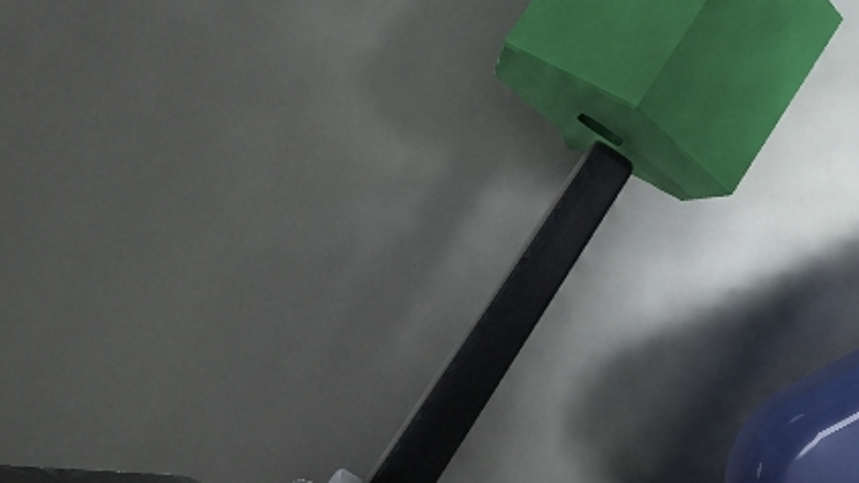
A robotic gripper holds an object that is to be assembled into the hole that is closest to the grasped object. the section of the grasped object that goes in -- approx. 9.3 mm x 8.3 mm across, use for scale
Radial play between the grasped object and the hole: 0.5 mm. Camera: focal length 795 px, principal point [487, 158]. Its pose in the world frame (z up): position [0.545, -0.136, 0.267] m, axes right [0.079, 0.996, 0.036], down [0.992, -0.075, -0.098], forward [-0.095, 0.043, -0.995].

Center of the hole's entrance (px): [600, 130]
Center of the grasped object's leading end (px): [615, 150]
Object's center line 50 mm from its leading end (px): [470, 372]
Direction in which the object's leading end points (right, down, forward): [0.55, -0.83, 0.06]
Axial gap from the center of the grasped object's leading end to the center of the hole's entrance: 2.2 mm
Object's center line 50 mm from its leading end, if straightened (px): [469, 374]
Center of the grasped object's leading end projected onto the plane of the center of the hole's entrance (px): [621, 141]
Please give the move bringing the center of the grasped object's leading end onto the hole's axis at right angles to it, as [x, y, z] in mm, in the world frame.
[-2.7, -3.5, -2.2]
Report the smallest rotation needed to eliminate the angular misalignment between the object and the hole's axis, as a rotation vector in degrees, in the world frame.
[-1, -2, 0]
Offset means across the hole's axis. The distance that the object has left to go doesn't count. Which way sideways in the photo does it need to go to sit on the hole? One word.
left
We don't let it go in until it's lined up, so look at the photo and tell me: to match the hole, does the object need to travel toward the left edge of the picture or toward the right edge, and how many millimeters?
Toward the left edge, 4.6 mm
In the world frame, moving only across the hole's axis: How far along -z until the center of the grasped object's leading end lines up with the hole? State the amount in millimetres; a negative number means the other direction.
2.2
